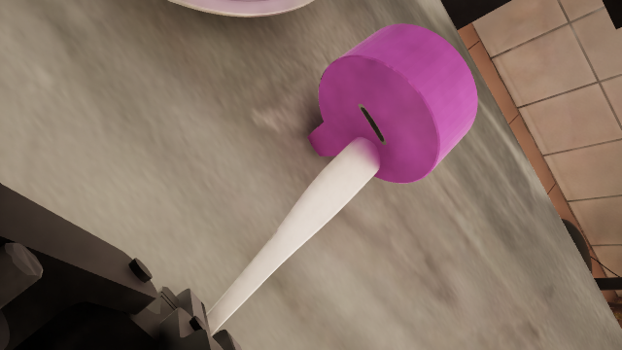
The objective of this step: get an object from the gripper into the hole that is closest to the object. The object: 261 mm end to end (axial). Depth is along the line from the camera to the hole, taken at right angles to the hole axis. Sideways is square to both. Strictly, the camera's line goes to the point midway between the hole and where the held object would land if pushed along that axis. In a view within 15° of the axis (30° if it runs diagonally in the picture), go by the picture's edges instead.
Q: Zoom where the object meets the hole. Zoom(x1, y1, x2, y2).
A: zoom(280, 80, 430, 230)
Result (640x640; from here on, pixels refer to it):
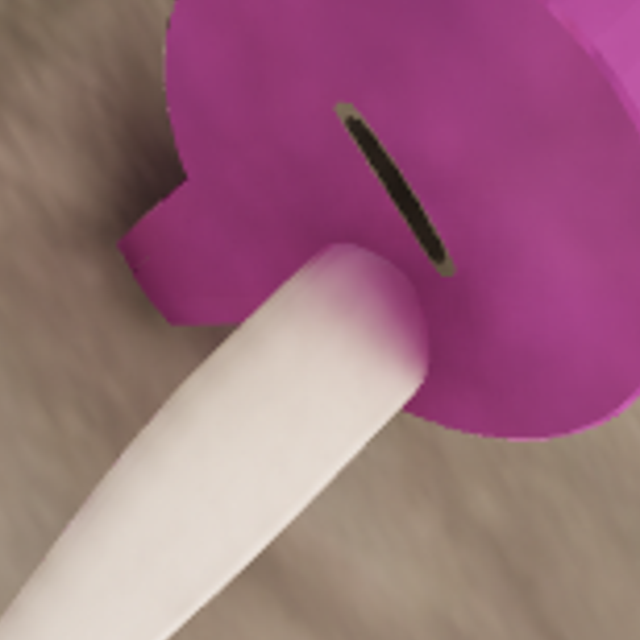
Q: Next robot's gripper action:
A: Tilt the object's tail end 3.8° up in the image, pivoting on its leading end. Shift the object 7 mm up in the image. Then slide it straight in.
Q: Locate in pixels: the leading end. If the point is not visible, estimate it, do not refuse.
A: [404, 281]
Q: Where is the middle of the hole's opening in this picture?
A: [398, 189]
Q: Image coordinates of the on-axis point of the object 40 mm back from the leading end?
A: [159, 546]
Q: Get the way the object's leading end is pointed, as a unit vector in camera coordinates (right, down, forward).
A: [0.60, -0.61, 0.52]
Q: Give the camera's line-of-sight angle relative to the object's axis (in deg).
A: 50.7°
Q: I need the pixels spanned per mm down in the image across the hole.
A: 10.1
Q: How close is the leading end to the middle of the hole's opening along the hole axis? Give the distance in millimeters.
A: 7 mm
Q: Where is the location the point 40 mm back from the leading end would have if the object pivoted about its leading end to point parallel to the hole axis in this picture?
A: [134, 526]
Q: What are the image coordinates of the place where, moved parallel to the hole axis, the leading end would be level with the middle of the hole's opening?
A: [447, 242]
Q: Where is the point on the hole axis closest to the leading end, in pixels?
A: [354, 227]
